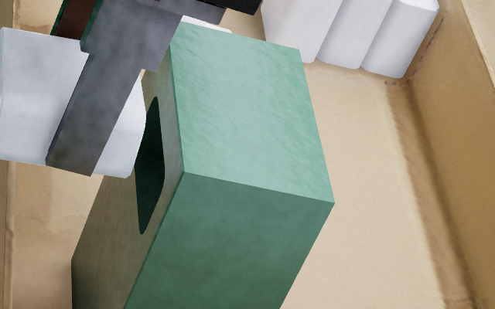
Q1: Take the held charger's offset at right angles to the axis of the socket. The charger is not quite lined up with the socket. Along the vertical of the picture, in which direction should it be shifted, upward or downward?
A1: Downward
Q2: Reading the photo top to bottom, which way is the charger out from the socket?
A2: Toward the top
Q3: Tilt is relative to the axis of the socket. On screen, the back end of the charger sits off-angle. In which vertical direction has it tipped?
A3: Down
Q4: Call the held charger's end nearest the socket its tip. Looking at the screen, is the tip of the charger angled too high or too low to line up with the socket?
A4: Too high
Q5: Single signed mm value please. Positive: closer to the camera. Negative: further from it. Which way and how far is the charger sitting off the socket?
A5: -4.5
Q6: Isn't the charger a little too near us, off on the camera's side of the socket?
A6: No
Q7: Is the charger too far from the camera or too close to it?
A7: Too far from the camera, by 4.5 mm.
